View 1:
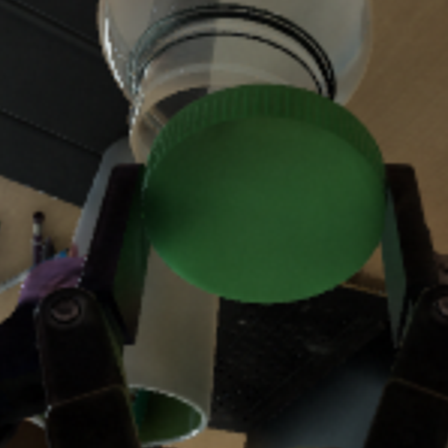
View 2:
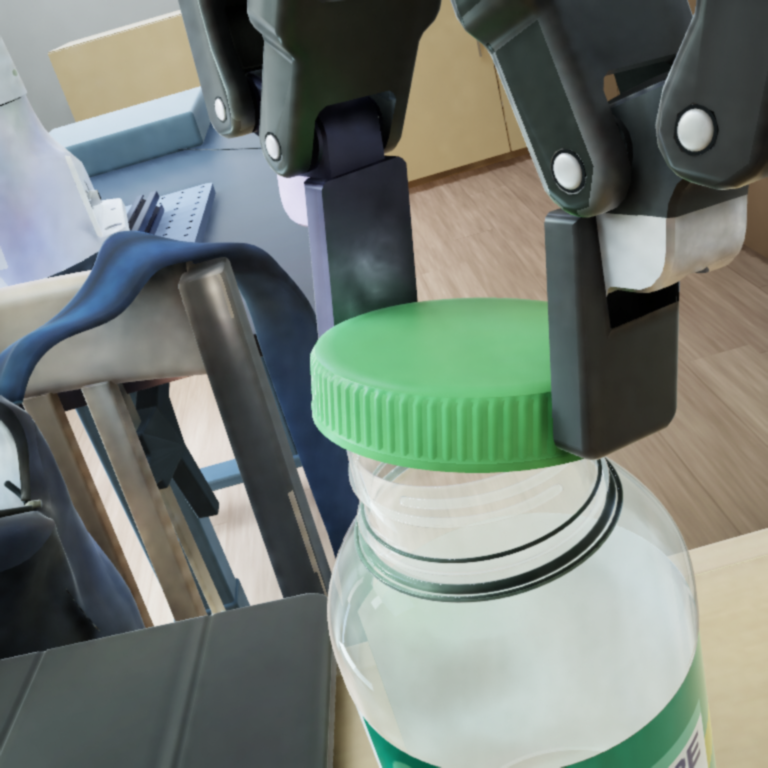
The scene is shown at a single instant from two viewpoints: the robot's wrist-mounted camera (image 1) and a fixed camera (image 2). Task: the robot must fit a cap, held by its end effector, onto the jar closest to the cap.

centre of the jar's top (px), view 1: (225, 150)
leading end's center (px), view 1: (266, 188)
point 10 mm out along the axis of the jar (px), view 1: (222, 182)
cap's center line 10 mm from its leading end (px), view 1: (265, 214)
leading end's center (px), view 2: (475, 401)
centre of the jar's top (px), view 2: (461, 416)
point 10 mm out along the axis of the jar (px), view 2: (450, 372)
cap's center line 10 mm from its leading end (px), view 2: (475, 348)
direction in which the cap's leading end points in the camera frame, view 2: [0.04, 0.94, 0.34]
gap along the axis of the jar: 8.7 mm
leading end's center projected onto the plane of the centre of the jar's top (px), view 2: (485, 440)
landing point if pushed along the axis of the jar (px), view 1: (268, 161)
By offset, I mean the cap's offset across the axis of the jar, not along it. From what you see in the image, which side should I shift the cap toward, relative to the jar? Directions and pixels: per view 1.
The left
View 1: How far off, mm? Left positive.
-10.8 mm
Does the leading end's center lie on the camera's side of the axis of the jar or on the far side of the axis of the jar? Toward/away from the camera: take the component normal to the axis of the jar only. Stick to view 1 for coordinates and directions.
far side
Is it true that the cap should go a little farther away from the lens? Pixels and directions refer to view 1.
No
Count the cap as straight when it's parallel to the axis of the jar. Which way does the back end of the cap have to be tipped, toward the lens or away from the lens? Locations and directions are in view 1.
Away from the lens
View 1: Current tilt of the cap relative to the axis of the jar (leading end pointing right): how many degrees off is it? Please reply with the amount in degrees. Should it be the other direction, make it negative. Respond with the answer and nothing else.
0
